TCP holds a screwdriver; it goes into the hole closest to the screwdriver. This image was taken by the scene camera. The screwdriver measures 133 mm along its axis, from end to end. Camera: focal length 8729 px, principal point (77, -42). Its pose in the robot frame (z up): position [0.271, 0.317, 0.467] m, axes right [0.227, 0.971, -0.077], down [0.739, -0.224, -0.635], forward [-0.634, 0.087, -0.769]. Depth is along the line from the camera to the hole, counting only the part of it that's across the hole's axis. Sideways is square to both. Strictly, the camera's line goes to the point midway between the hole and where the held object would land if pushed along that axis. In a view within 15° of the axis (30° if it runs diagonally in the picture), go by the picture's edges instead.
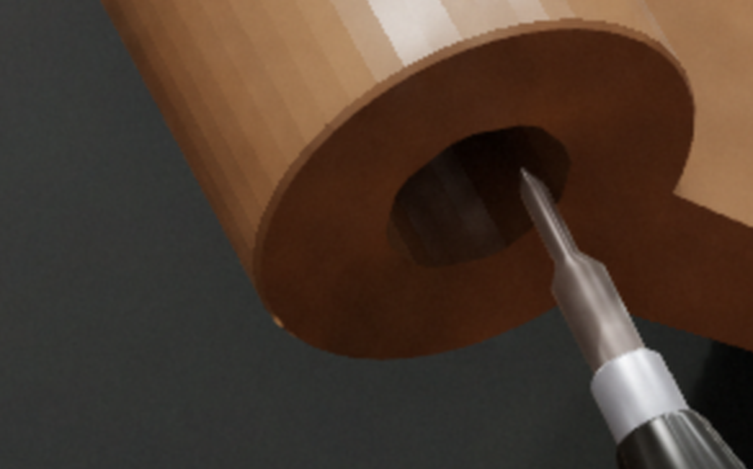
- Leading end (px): (521, 168)
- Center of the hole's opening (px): (478, 196)
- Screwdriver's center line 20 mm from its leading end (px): (645, 411)
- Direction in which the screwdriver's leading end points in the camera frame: [-0.39, -0.81, 0.44]
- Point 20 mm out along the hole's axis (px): (598, 409)
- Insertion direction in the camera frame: [-0.37, -0.70, 0.61]
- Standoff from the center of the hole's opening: 0.9 mm
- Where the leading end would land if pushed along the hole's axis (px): (516, 159)
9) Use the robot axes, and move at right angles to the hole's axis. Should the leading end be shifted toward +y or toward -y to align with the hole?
-y
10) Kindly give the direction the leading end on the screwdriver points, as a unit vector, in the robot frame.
[-0.97, -0.16, 0.20]
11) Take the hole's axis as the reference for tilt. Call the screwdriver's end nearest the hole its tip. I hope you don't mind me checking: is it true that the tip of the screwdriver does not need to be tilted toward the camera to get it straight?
Yes
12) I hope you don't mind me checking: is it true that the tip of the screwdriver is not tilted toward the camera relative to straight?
No
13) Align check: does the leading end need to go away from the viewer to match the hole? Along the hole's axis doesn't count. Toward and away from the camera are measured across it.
Yes
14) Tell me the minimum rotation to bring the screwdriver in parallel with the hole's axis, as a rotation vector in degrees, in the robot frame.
[2, -11, -1]
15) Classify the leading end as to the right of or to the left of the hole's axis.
Right
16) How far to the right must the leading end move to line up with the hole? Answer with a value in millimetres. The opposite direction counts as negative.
-3.5
